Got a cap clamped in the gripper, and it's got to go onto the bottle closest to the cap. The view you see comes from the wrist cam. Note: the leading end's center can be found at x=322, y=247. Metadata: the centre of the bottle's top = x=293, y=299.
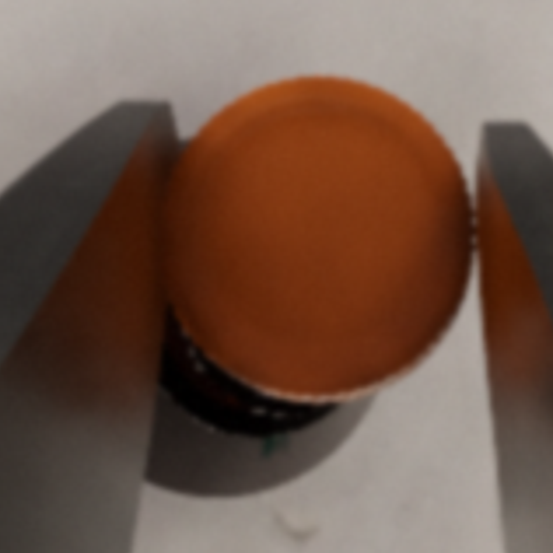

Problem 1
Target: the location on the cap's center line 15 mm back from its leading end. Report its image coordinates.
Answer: x=316, y=232
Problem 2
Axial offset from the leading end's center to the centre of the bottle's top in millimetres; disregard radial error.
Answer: Hard to tell when looking along the axis: probably 3 to 22 mm. A look from the side would settle it.
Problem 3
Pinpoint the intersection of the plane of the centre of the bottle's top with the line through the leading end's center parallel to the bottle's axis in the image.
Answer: x=279, y=259
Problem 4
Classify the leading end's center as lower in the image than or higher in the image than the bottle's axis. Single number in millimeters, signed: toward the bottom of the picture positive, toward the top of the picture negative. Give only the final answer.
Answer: -4
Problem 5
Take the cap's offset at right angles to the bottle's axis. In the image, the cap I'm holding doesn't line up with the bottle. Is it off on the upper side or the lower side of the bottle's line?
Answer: upper
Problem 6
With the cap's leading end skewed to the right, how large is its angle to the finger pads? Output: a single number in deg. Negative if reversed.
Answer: 0
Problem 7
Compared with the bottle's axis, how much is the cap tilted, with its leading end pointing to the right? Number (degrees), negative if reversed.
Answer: 17
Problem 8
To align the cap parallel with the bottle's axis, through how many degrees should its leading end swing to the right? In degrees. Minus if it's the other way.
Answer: -17
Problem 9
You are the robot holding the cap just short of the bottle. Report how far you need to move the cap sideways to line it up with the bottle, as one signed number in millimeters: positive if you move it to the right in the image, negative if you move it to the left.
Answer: +2 mm
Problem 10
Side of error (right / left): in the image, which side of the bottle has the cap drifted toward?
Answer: Left
